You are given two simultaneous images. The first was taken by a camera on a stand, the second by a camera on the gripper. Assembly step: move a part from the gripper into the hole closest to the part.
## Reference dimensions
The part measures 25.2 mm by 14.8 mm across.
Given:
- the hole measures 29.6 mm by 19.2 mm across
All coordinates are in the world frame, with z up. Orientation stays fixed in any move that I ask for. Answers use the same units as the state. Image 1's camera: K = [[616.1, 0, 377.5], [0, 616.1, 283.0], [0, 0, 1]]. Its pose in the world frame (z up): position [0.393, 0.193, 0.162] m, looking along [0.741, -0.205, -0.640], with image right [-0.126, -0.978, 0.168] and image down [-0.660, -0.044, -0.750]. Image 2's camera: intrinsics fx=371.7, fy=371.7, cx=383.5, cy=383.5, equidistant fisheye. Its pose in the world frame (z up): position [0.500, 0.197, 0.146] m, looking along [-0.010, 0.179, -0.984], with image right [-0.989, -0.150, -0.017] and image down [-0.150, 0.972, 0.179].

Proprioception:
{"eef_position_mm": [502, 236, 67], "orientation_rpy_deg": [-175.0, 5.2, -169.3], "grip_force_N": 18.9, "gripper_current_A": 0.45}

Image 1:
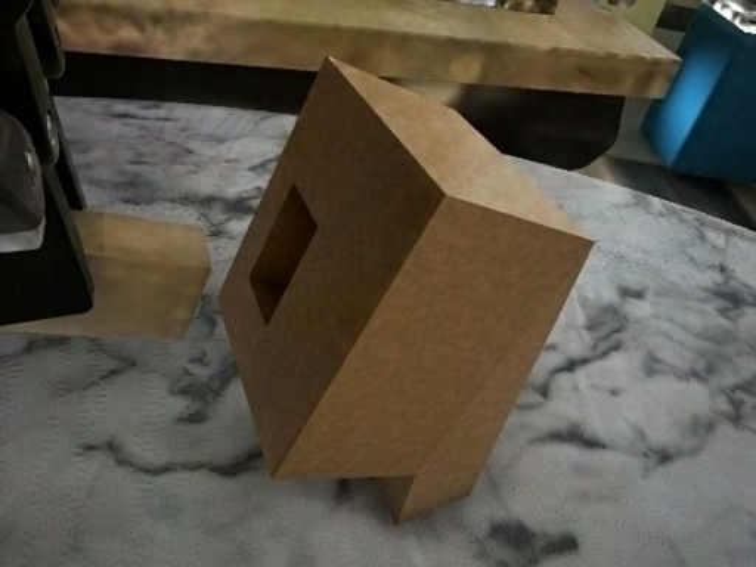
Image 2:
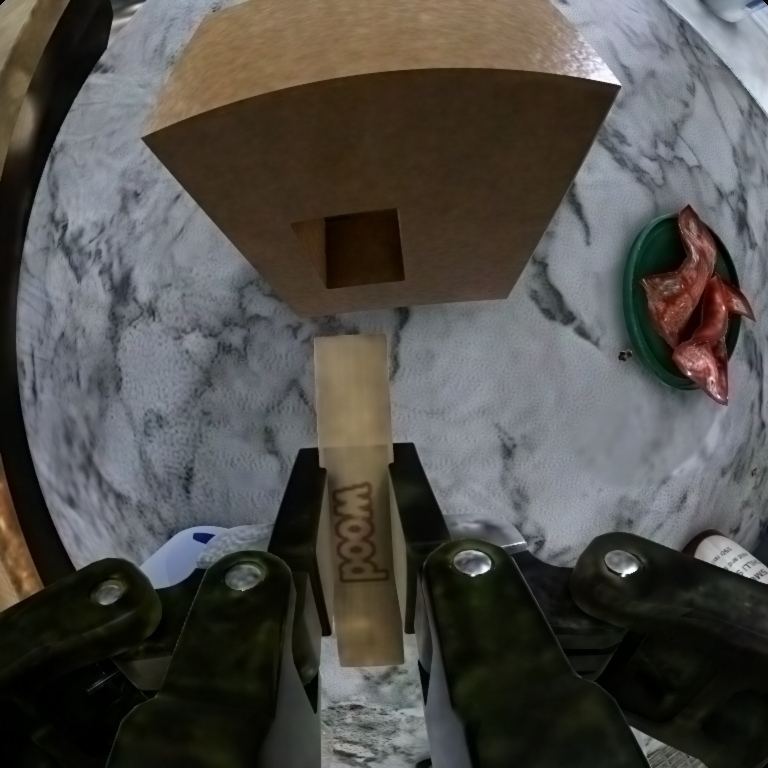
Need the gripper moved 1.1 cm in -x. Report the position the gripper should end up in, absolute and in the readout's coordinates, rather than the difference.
[491, 236, 67]
